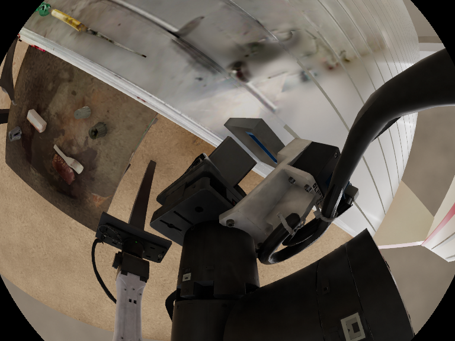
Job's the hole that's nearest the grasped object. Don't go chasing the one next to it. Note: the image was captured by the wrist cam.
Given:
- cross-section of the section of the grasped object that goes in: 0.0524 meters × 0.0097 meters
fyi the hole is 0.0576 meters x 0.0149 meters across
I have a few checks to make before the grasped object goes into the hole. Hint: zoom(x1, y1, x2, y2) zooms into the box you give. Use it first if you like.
zoom(190, 100, 290, 200)
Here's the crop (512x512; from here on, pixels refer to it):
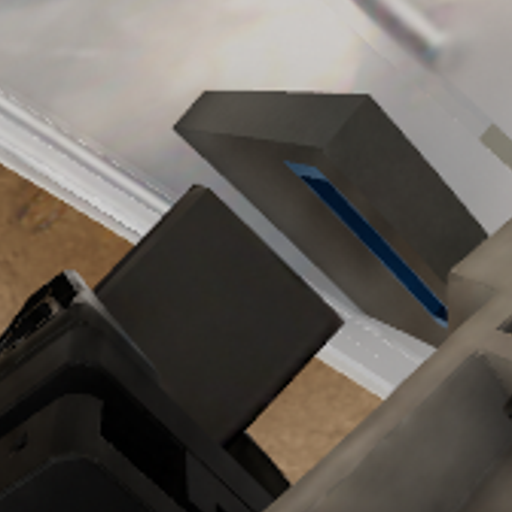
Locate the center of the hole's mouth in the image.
(385, 254)
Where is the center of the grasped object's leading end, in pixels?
(273, 254)
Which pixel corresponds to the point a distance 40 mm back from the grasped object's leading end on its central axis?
(167, 376)
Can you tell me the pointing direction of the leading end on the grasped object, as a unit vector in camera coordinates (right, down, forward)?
[0.65, -0.76, -0.01]
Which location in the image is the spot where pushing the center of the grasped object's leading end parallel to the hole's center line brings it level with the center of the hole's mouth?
(318, 200)
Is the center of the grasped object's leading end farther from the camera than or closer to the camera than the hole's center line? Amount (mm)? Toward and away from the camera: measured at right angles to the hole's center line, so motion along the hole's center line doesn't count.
Unclear from this view: probably between 11.0 mm closer and 3.0 mm farther. A closer look or another angle would help.
